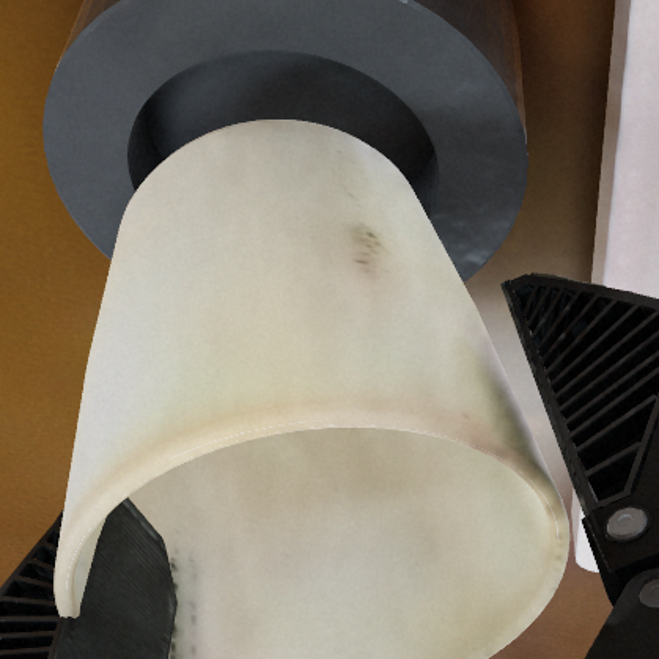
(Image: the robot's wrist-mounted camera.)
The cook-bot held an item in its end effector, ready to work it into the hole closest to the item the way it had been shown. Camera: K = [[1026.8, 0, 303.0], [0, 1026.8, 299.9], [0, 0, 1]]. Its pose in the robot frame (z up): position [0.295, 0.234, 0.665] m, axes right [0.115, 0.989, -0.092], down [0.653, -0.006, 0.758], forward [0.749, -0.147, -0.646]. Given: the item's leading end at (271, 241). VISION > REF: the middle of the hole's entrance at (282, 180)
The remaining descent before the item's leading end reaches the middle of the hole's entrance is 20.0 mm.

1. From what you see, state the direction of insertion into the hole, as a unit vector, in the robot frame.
[0.00, 0.00, -1.00]
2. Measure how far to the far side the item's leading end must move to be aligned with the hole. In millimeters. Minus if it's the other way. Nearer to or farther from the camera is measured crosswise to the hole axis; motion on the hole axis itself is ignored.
-0.4
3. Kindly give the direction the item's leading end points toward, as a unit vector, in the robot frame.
[0.12, -0.21, -0.97]
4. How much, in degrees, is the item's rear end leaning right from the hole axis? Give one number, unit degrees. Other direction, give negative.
+10.0
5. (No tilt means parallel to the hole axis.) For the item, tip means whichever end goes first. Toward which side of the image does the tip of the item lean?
Left
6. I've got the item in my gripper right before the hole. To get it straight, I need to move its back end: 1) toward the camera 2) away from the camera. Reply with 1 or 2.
2
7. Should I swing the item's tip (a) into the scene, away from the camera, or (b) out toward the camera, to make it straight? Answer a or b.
b
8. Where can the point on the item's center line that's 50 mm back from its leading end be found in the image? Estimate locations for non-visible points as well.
(292, 404)
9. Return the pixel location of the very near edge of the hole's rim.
(302, 52)
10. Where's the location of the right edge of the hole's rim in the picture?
(435, 204)
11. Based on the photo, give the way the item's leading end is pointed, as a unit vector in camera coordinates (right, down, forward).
[-0.10, -0.65, 0.75]
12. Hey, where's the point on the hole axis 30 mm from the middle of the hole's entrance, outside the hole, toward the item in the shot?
(267, 274)
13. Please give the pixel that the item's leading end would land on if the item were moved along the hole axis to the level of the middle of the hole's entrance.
(280, 181)
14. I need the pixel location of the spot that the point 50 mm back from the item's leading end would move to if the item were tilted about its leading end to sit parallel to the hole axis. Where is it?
(242, 428)
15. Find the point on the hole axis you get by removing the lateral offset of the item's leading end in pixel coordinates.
(272, 241)
